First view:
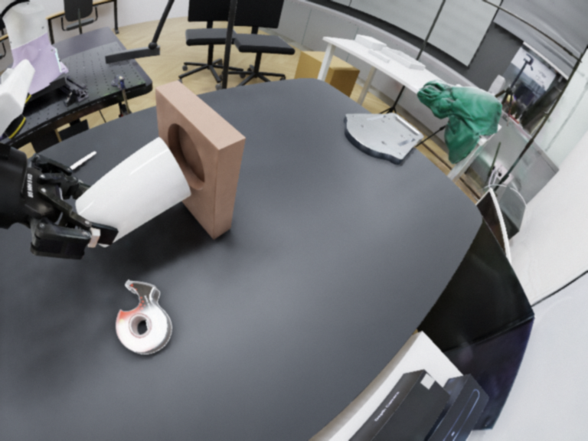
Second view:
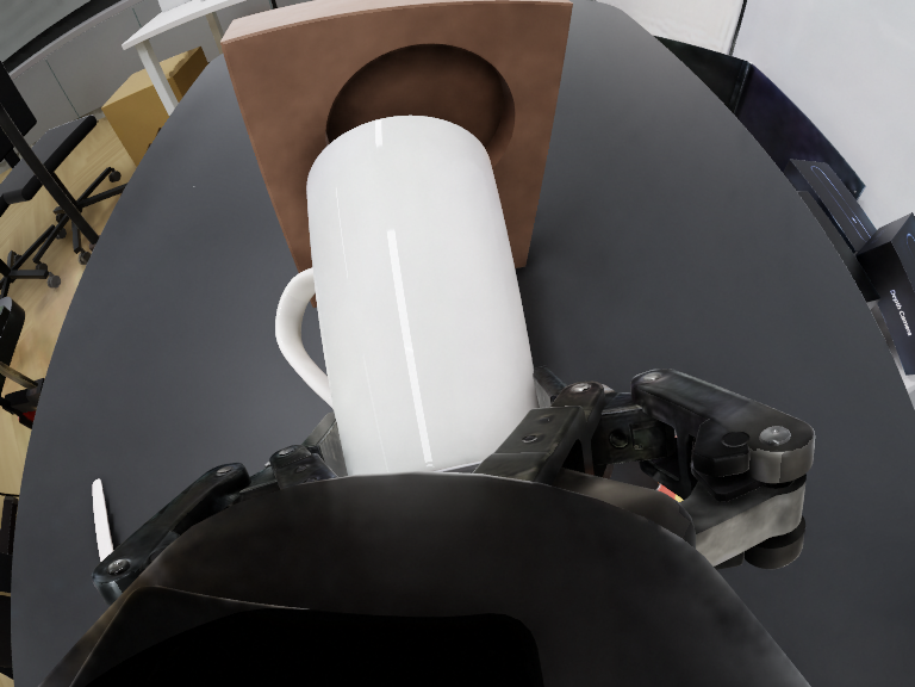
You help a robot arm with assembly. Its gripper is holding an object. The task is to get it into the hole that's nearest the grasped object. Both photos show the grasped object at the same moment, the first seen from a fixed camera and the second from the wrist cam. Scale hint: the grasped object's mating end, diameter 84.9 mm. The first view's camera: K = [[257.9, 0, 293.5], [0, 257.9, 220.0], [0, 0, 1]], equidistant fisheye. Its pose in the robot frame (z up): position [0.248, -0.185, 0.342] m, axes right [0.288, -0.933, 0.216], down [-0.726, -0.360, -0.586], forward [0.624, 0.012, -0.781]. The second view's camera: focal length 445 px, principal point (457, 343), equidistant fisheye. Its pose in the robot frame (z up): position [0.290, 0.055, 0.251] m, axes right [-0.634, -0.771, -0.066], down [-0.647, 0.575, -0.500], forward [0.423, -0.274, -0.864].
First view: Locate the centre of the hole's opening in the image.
(184, 157)
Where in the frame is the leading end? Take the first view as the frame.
(174, 166)
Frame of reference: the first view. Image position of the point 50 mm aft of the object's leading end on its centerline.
(140, 188)
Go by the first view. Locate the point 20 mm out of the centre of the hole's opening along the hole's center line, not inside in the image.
(170, 164)
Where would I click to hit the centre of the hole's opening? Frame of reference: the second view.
(423, 132)
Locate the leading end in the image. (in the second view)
(399, 184)
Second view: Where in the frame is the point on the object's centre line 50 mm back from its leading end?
(414, 277)
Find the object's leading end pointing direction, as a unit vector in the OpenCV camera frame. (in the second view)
[-0.18, -0.92, 0.34]
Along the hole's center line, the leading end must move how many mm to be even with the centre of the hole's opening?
8.4 mm
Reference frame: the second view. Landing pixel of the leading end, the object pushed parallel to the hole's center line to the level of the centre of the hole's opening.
(396, 174)
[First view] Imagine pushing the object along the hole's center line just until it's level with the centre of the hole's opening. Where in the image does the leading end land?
(179, 163)
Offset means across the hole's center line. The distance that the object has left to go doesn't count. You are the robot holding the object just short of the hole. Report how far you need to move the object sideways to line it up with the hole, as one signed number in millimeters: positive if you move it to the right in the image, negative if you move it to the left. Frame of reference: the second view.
+17.3 mm
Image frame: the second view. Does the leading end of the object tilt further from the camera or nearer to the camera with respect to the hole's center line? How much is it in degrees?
Nearer, 10°
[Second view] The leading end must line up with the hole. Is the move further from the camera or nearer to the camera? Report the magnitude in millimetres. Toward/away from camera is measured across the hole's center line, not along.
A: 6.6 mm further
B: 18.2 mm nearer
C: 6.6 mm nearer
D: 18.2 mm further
B
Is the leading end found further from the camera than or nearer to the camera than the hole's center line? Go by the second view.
Further
